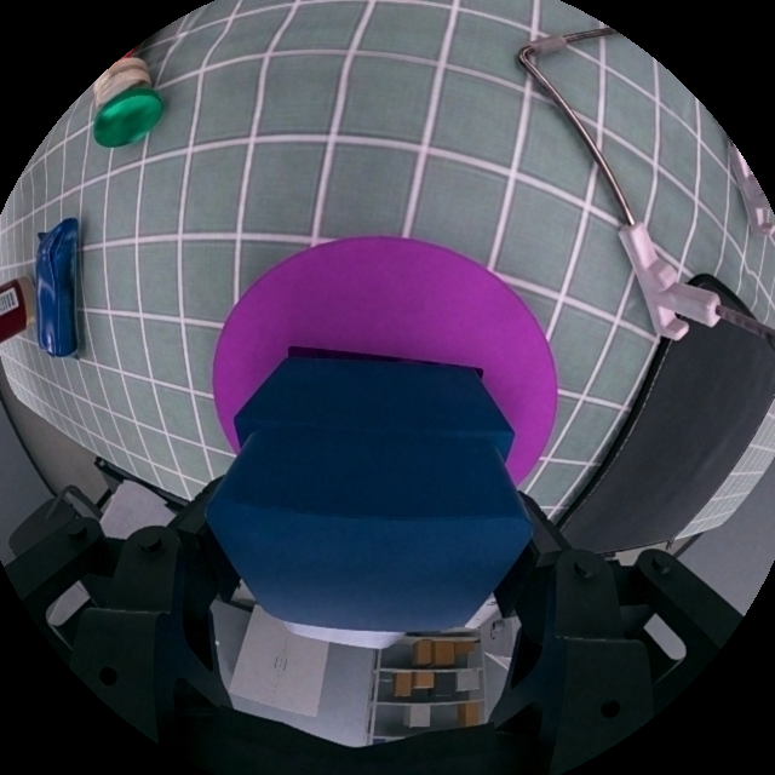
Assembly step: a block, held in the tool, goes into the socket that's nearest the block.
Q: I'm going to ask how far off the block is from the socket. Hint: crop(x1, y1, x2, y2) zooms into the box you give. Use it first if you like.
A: crop(140, 230, 590, 680)
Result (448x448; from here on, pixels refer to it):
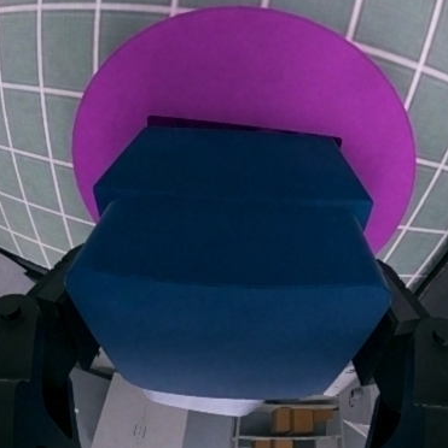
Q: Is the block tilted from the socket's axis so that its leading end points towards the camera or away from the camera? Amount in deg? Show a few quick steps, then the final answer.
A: Leading end at [233, 210]
50 mm back along its center line: [226, 329]
If it were straight, that would be at [213, 334]
The difference has a component of 5.8 px towards the camera
At about 1.65 px/mm, that's 5.8 / 1.65 = 3.5 mm
Its rear end leans asin(3.5 / 50) = 4° that way, so its leading end points away from the camera
So: away, 4°
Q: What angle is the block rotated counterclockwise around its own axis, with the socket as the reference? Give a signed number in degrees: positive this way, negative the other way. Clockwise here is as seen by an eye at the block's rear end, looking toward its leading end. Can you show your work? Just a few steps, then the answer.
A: Across its leading end, its midline runs from [150, 204] to [316, 213]
Matched to the socket, that would run from [150, 201] to [316, 216]
So it's rolled about 2° counterclockwise
So: 2
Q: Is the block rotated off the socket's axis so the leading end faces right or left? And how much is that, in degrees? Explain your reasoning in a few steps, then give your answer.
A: Leading end at [233, 210]
50 mm back along its center line: [226, 329]
If it were straight, that would be at [213, 334]
The difference has a component of 12.2 px right
At about 4.08 px/mm, that's 12.2 / 4.08 = 3.0 mm
Its rear end leans asin(3.0 / 50) = 3° that way, so its leading end points left
So: left, 3°
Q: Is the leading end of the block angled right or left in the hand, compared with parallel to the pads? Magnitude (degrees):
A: 0°
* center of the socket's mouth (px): [236, 205]
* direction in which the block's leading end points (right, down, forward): [0.00, -0.43, 0.90]
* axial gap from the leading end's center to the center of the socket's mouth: 4.6 mm
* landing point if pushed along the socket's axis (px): [234, 202]
